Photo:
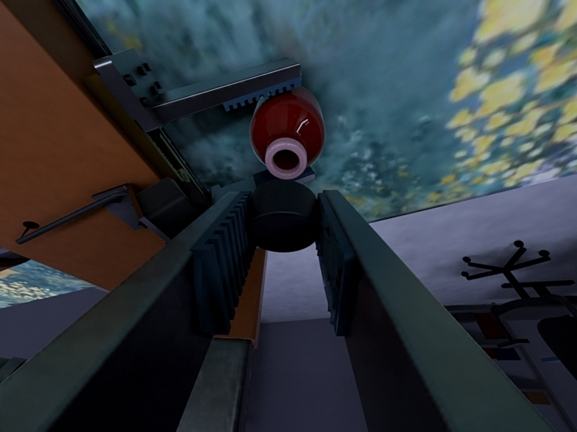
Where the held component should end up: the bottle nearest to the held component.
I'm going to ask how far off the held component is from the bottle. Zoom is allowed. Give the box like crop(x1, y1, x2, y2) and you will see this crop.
crop(220, 100, 400, 280)
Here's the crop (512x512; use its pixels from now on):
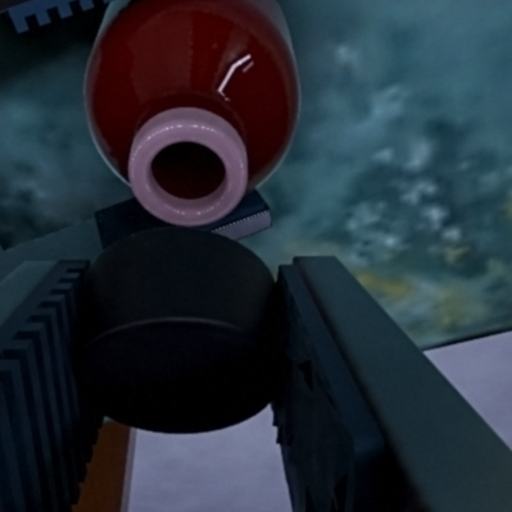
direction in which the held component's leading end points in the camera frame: [0.01, -0.78, 0.63]
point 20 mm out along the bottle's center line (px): (182, 253)
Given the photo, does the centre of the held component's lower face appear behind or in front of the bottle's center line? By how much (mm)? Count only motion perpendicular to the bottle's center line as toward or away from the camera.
4 mm in front
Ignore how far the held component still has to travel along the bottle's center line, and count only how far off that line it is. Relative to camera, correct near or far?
Far
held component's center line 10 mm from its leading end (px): (177, 360)
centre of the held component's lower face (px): (180, 300)
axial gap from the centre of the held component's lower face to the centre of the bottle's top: 34 mm
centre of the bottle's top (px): (187, 180)
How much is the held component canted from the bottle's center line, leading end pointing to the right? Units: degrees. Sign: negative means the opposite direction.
-1
